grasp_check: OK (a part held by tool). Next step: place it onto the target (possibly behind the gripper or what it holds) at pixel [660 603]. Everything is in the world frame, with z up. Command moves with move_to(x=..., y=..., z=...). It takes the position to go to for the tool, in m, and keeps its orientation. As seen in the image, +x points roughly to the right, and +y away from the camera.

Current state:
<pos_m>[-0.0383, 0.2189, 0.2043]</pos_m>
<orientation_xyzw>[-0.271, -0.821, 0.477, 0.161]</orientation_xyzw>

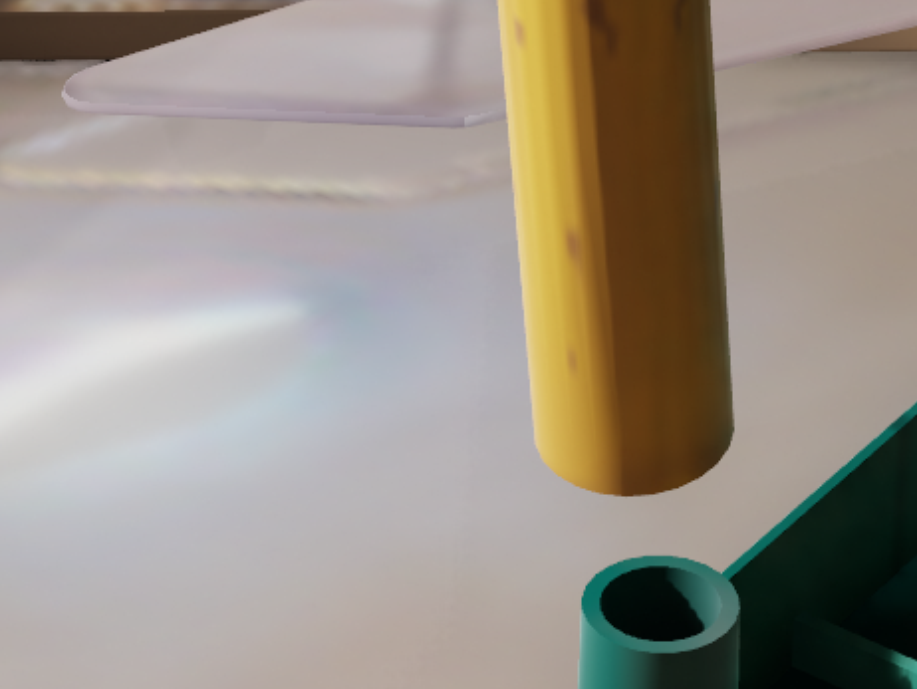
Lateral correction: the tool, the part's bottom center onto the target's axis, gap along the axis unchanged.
move_to(x=-0.0347, y=0.2120, z=0.2043)
